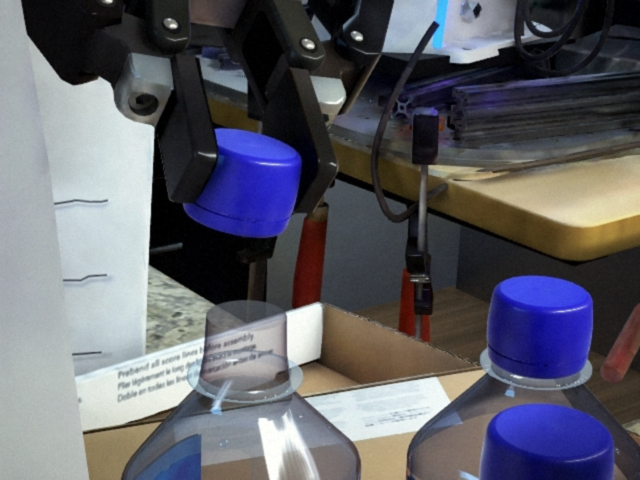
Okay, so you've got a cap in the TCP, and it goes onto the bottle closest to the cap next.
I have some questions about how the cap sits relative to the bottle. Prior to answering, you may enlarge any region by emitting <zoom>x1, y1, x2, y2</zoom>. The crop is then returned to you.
<zoom>90, 60, 420, 390</zoom>
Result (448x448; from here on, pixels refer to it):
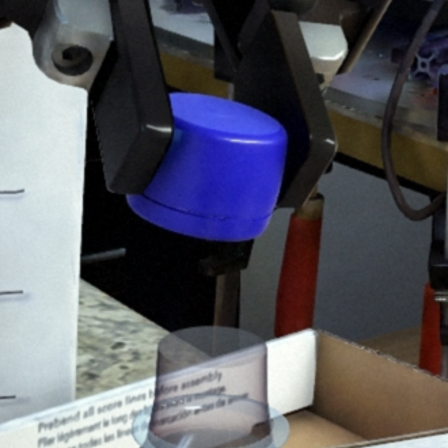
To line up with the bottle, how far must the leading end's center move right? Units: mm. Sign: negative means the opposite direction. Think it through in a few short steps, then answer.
Leading end at (195, 214), bottle at (212, 346)
Gap along the axis ≈ 28.0 mm
Pushed straight on, it lands at (193, 342)
Its miss has a component of 19.2 px left
Scale that way ≈ 4.82 px/mm
Offset = 19.2 / 4.82 = 4.0 mm
Answer: +4.0
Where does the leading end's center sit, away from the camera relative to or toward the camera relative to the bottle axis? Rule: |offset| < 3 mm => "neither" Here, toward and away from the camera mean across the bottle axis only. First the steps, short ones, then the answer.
Leading end at (195, 214), bottle at (212, 346)
Gap along the axis ≈ 28.0 mm
Pushed straight on, it lands at (193, 342)
Its miss has a component of 3.6 px away from the camera
Scale that way ≈ 1.84 px/mm
Offset = 3.6 / 1.84 = 2.0 mm
Answer: neither
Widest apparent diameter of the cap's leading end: 144 px
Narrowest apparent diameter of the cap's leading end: 44 px
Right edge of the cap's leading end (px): (265, 229)
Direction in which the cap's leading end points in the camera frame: [-0.23, 0.92, 0.31]
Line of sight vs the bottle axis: 68°
